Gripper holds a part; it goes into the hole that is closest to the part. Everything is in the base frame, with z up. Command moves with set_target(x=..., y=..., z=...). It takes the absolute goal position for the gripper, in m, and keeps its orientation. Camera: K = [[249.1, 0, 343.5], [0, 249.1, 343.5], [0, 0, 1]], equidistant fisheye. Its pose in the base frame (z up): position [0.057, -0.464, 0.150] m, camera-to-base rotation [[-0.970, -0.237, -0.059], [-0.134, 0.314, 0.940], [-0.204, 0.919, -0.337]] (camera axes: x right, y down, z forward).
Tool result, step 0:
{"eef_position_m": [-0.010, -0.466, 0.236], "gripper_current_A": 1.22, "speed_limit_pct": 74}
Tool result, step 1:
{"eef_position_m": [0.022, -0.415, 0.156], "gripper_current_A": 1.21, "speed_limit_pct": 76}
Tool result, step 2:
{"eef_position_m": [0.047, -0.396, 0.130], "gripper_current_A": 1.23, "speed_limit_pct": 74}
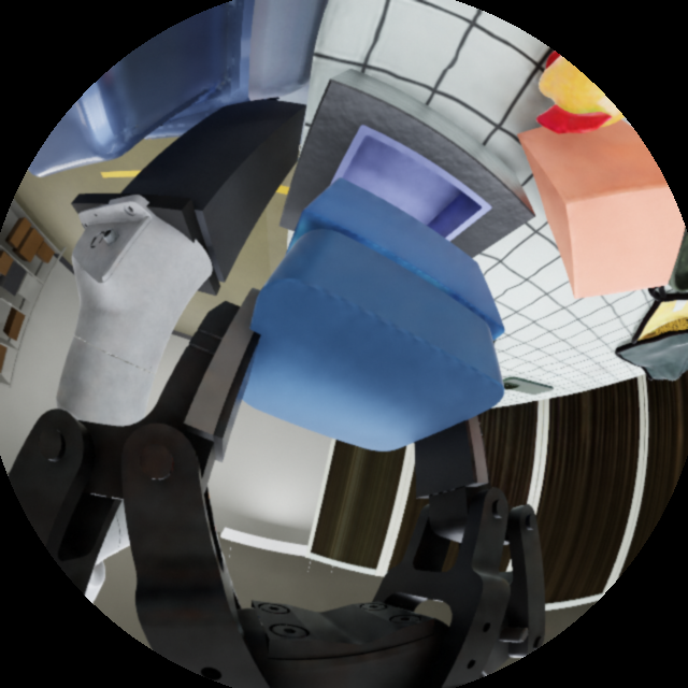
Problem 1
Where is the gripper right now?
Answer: [0.047, -0.396, 0.130]

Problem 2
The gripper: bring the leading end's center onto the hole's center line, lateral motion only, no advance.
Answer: set_target(x=0.042, y=-0.397, z=0.130)

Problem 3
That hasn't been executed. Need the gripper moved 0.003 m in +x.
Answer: set_target(x=0.050, y=-0.396, z=0.130)

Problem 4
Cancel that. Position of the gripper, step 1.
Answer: [0.022, -0.415, 0.156]
